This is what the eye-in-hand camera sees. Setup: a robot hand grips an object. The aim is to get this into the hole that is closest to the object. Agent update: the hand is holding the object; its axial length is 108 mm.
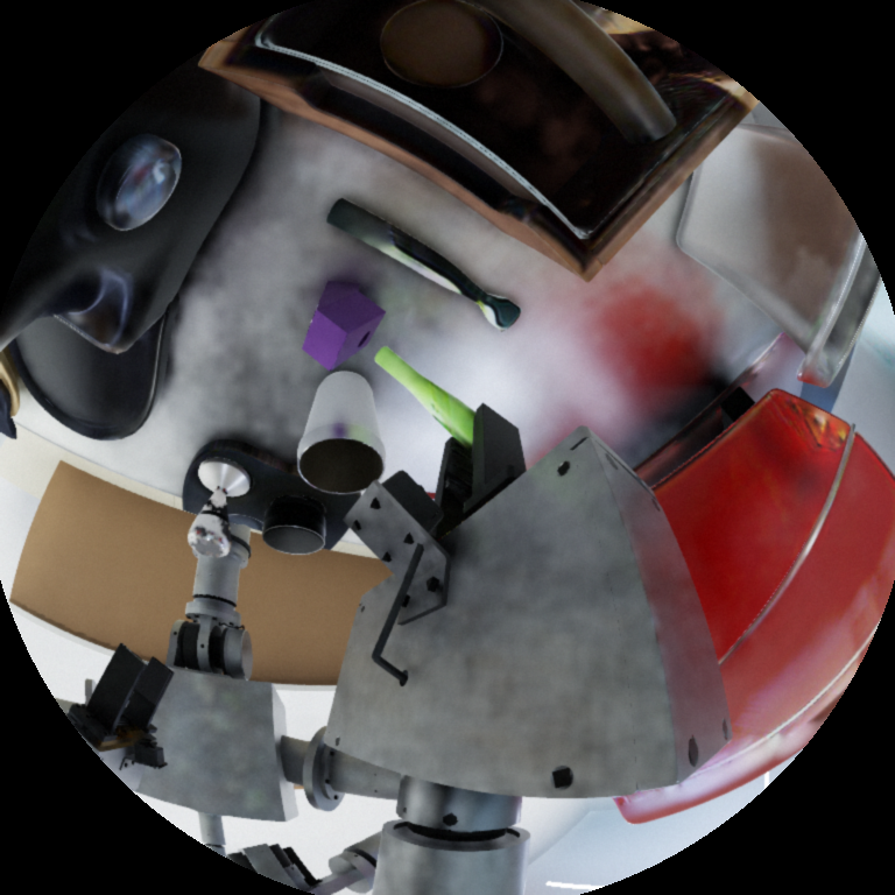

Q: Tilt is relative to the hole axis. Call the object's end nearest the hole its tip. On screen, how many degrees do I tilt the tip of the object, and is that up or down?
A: 2°, down
